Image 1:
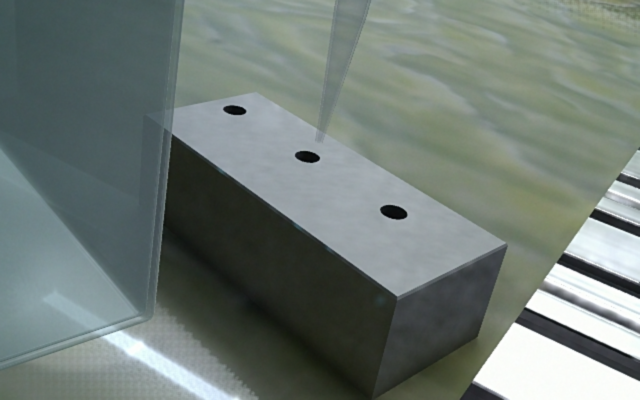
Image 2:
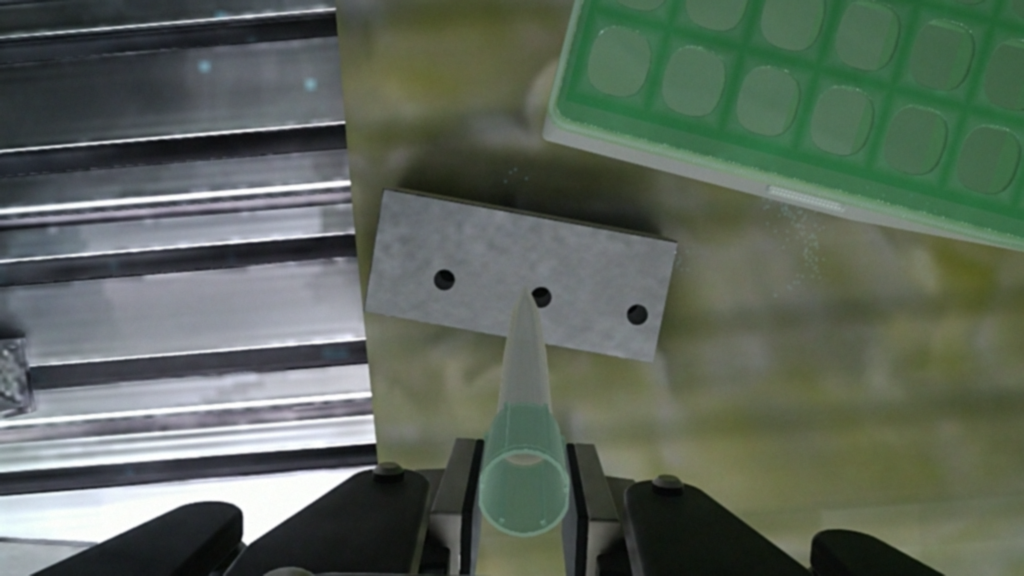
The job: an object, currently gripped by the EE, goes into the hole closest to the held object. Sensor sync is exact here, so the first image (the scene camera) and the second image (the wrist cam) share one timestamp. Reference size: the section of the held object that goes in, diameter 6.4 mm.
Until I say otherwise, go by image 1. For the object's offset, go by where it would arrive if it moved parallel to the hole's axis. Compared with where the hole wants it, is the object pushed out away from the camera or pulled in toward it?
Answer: Pulled in

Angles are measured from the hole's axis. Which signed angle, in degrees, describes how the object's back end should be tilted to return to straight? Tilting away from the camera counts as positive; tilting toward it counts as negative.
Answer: -4°

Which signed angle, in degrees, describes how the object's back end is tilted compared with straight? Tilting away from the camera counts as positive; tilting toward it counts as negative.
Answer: +4°

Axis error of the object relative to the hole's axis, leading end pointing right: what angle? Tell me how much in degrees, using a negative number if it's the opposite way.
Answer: -4

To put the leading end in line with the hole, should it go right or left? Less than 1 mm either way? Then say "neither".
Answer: left
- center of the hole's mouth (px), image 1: (307, 156)
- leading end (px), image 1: (318, 142)
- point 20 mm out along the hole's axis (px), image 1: (318, 90)
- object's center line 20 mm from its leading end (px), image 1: (335, 71)
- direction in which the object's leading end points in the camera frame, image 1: [-0.22, 0.87, 0.43]
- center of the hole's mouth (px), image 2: (541, 297)
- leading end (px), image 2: (525, 288)
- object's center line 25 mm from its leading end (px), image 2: (525, 306)
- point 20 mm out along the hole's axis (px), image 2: (543, 306)
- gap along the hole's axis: 8 mm
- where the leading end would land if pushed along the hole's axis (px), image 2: (525, 285)
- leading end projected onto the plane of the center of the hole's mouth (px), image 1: (314, 168)

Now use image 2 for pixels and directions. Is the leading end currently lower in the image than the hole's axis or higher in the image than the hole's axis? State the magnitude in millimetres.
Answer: higher, 4 mm
